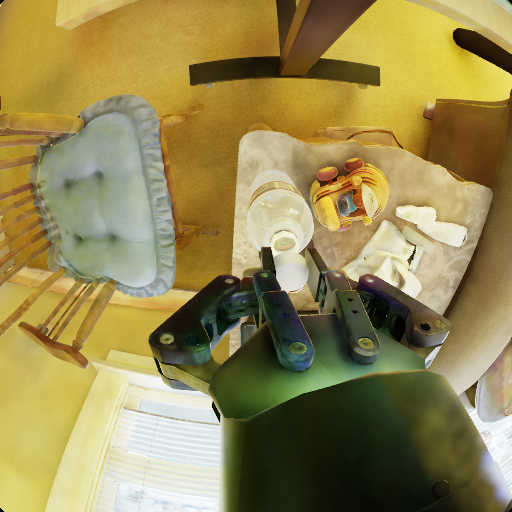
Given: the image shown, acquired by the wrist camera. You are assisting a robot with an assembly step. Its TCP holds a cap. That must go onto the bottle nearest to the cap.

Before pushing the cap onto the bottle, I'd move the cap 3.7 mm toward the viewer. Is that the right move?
No. Swing the cap's back end 6° toward the viewer, pivoting on its leading end. Then make that move, and guide it straight on.
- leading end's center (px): (287, 267)
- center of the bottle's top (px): (285, 247)
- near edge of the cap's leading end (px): (284, 251)
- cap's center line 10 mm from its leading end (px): (289, 276)
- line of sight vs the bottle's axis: 28°
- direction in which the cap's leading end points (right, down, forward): [-0.02, -0.57, 0.82]
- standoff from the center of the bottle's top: 23.1 mm
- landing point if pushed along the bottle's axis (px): (284, 252)
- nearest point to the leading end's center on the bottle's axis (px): (288, 263)
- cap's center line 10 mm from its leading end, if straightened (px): (289, 275)
